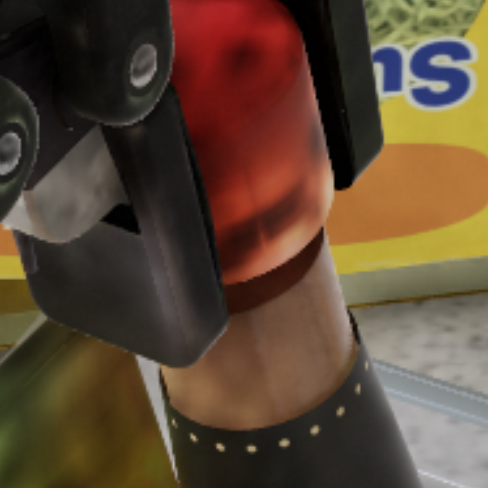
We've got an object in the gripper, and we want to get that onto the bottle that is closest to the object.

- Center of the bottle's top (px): [225, 246]
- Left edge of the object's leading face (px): [93, 232]
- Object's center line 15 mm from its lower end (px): [189, 97]
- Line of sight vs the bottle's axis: 48 deg
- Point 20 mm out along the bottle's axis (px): [184, 107]
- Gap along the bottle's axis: 6.4 mm
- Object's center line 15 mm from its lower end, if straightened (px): [180, 95]
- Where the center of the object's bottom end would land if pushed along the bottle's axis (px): [224, 244]

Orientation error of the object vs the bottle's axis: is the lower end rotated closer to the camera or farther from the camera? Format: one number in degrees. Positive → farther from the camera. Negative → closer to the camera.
+2

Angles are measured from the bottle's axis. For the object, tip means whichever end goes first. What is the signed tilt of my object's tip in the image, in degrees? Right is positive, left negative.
-3°
